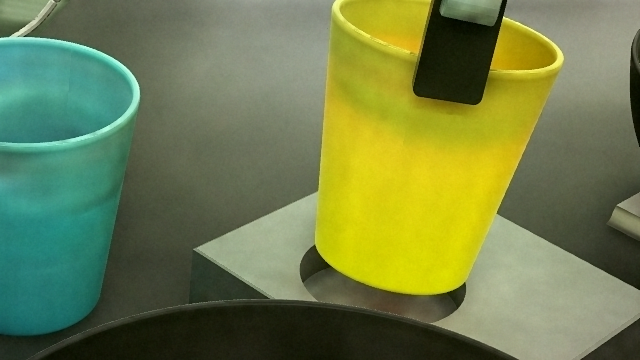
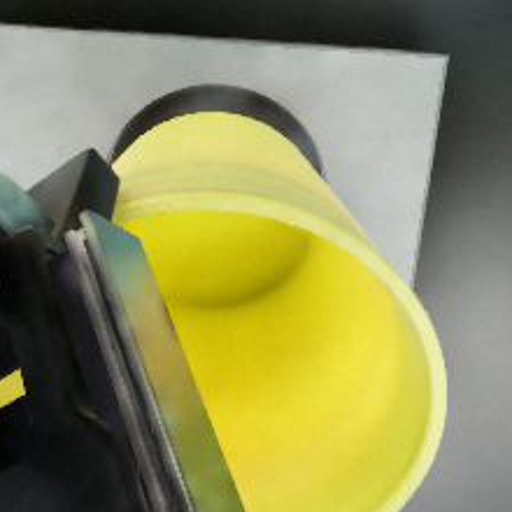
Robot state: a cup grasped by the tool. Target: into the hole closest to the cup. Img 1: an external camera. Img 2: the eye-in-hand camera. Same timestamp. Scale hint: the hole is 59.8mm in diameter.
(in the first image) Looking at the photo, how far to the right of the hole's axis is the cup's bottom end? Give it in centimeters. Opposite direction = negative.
0.2
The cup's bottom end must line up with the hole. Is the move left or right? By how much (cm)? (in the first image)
0.2 cm left
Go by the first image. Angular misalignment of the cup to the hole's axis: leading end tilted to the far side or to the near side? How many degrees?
9° to the near side
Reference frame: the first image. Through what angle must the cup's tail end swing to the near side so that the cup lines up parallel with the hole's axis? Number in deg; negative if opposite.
9
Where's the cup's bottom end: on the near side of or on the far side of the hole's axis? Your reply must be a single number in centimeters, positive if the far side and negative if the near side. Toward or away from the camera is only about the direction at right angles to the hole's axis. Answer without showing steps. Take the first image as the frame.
0.3
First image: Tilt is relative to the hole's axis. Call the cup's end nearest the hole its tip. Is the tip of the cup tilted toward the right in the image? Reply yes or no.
no
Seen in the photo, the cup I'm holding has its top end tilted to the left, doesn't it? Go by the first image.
No
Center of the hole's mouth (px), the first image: (382, 277)
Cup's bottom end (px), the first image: (390, 259)
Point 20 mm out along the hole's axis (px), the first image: (390, 229)
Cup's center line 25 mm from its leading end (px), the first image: (406, 195)
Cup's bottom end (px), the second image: (211, 214)
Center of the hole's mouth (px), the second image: (212, 197)
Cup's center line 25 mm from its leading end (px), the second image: (211, 255)
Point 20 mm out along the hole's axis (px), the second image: (211, 214)
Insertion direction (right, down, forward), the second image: [0.07, -0.27, 0.96]
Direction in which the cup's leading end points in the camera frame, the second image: [0.06, -0.43, 0.90]
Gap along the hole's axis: 0.6 cm
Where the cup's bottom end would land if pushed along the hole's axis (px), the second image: (212, 208)
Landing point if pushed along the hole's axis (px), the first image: (388, 273)
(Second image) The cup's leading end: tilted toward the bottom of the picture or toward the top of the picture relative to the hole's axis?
Up
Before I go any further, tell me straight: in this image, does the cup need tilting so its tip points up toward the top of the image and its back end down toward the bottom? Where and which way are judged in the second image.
No
